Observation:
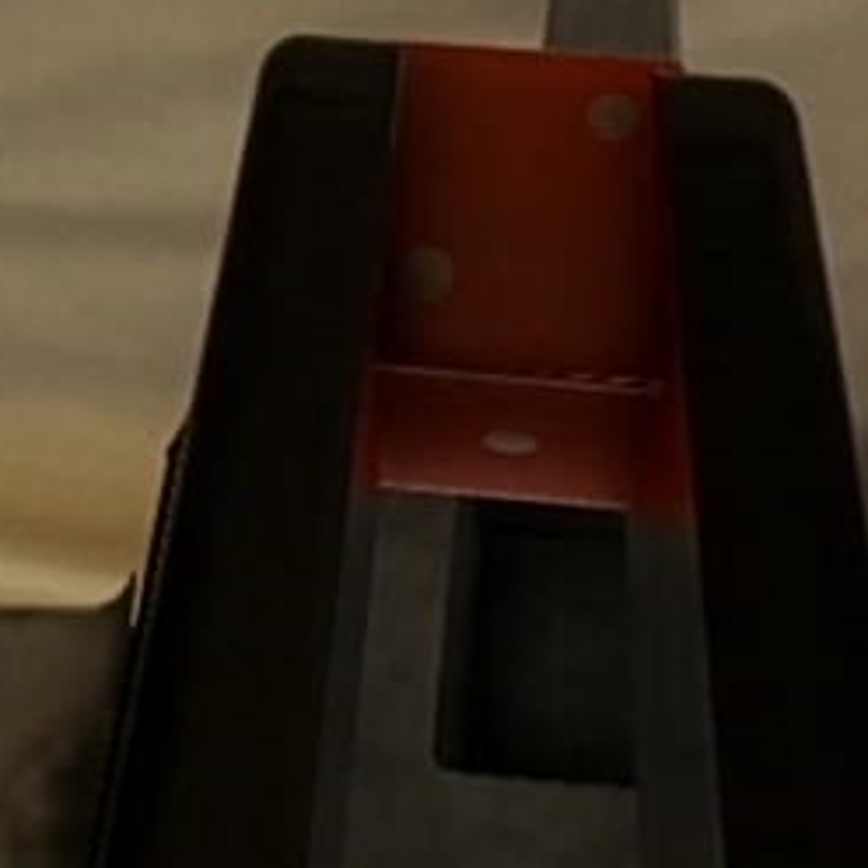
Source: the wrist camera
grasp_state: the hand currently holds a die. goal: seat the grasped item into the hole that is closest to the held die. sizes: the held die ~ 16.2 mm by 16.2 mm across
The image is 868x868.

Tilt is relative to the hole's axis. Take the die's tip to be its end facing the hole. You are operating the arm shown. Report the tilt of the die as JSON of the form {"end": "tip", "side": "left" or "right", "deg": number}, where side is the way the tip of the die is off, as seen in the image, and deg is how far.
{"end": "tip", "side": "left", "deg": 8.2}

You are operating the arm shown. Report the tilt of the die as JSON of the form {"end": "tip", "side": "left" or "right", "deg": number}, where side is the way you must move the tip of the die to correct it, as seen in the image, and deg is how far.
{"end": "tip", "side": "right", "deg": 8.2}

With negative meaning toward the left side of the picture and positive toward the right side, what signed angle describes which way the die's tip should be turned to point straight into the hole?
+8.2°

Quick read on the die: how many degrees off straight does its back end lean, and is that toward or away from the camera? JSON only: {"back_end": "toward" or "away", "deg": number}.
{"back_end": "toward", "deg": 8.6}

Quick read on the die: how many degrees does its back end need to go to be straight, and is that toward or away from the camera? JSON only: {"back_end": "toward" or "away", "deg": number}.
{"back_end": "away", "deg": 8.6}

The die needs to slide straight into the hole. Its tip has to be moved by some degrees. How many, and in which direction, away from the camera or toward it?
8.6 degrees, toward the camera.

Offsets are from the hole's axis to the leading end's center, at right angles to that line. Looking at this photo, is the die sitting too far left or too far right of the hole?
It's sitting too far right.

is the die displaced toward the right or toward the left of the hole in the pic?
toward the right

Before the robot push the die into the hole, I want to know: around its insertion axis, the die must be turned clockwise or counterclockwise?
Clockwise

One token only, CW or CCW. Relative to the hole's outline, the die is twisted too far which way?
CCW

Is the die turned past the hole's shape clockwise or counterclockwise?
counterclockwise
